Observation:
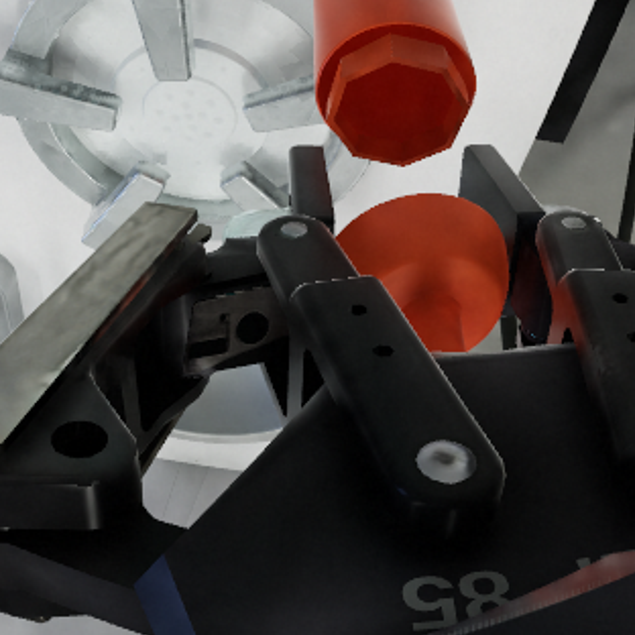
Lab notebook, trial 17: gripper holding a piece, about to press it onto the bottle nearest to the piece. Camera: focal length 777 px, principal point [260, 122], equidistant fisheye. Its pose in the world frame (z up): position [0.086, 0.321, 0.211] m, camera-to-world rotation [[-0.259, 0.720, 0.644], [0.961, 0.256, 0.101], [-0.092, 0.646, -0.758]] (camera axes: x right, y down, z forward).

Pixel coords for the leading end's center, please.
[414, 269]
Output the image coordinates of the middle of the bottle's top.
[397, 114]
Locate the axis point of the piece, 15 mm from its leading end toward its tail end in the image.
[429, 325]
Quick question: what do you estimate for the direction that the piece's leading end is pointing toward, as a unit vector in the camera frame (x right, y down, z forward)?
[-0.02, -0.50, 0.87]
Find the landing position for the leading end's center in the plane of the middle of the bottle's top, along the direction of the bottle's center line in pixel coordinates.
[407, 159]
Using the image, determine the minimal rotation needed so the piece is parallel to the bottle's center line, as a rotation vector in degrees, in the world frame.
[3, 12, 0]
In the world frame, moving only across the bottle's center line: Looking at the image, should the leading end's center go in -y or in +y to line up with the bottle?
-y
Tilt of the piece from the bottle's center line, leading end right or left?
Left
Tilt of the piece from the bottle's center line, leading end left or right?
Left
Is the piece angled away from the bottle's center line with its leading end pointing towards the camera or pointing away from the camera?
Away
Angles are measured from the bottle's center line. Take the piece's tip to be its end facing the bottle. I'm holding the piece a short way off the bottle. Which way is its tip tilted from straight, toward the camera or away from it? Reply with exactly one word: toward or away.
away
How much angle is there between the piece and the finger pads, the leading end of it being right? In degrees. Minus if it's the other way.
0
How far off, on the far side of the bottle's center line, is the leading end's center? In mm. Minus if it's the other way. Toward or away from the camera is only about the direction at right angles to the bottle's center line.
13
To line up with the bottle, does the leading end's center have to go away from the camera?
No
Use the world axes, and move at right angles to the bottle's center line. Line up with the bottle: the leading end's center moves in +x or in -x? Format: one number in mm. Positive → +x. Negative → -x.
-11
